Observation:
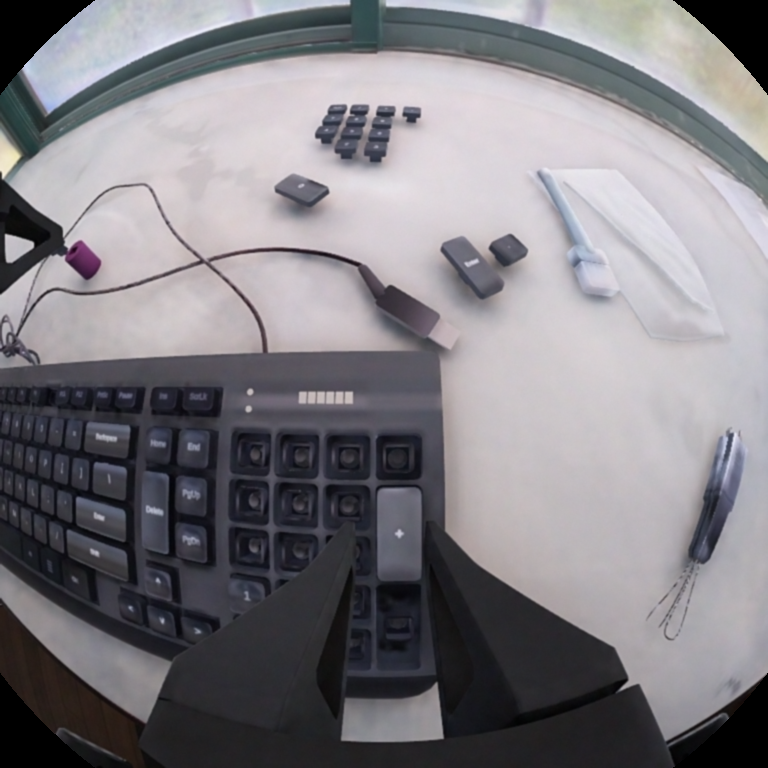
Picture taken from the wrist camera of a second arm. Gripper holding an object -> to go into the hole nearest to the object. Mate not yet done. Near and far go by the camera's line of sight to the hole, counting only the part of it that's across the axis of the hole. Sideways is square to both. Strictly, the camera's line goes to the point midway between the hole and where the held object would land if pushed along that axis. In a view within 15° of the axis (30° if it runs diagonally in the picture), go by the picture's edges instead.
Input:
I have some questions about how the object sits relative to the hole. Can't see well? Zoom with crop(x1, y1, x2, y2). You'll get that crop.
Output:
crop(10, 210, 110, 310)
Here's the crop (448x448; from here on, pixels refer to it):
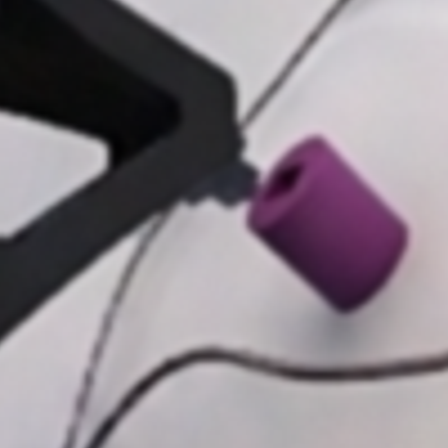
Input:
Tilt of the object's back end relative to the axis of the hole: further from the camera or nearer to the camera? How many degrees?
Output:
nearer, 5°
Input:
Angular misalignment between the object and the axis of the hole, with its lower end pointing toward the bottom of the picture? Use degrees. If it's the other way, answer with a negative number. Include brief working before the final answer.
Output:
Lower end at (244, 190)
10 mm back along its center line: (206, 164)
If it were straight, that would be at (210, 156)
The difference has a component of 8.3 px toward the bottom of the picture
At about 6.12 px/mm, that's 8.3 / 6.12 = 1.4 mm
Its back end leans asin(1.4 / 10) = 8° that way, so its lower end points toward the top of the picture
Answer: -8
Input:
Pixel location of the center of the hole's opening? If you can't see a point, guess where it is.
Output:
(284, 181)
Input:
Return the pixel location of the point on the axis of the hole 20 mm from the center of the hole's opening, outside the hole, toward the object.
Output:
(216, 112)
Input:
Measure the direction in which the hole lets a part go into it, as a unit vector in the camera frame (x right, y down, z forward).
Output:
[0.00, 0.32, 0.95]
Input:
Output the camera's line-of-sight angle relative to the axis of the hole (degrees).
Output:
67°
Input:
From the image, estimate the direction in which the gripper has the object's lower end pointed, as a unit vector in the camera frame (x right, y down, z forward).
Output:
[0.00, 0.17, 0.99]
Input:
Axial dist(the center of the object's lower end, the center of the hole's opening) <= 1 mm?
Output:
no
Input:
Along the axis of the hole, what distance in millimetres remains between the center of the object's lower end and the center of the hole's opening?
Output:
4.9 mm
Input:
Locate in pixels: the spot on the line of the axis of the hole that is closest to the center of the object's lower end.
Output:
(268, 165)
